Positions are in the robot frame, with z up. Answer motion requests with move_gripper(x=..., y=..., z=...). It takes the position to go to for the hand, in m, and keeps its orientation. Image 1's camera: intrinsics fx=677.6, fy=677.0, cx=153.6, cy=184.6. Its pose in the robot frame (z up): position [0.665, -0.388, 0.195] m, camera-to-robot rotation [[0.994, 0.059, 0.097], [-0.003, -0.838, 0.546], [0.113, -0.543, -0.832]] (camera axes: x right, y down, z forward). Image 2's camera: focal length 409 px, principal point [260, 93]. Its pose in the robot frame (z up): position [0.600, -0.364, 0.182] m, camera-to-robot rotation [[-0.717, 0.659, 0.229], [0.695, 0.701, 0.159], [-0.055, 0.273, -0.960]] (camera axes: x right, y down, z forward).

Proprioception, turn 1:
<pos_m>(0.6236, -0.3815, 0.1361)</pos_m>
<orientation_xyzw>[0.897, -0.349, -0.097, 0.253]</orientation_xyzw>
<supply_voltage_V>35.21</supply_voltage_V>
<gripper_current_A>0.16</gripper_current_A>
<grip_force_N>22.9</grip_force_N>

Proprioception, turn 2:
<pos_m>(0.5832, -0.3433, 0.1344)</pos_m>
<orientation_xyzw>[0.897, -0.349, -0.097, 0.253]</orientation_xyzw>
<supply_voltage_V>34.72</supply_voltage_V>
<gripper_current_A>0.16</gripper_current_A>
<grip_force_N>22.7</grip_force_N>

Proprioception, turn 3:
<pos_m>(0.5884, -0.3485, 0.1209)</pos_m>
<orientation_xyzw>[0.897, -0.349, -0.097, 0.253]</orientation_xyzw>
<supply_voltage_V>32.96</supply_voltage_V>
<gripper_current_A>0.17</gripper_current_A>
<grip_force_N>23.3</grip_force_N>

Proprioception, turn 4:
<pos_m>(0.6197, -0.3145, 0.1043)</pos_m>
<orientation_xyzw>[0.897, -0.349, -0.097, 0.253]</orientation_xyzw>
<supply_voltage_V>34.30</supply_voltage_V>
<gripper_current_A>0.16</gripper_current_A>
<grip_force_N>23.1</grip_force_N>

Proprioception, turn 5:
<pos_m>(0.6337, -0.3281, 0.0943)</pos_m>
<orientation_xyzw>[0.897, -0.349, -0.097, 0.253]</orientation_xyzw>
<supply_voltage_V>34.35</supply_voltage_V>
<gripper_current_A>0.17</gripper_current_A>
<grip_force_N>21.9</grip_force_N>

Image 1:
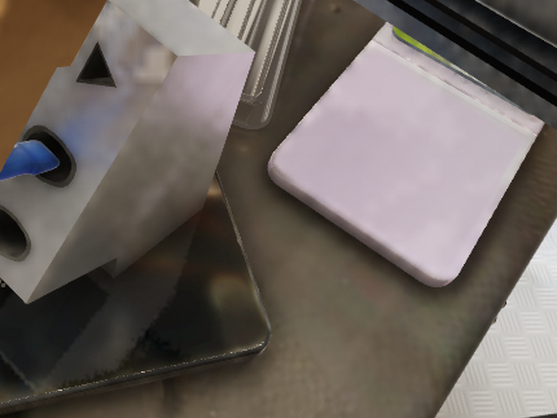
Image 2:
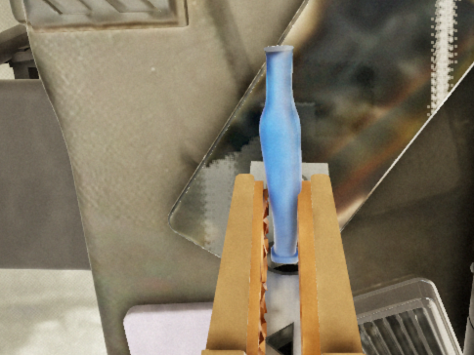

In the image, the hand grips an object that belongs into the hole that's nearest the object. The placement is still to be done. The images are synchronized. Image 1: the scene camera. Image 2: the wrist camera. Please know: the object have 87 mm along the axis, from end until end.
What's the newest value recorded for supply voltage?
34.35 V
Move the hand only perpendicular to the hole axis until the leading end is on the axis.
move_gripper(x=0.6329, y=-0.3287, z=0.0929)
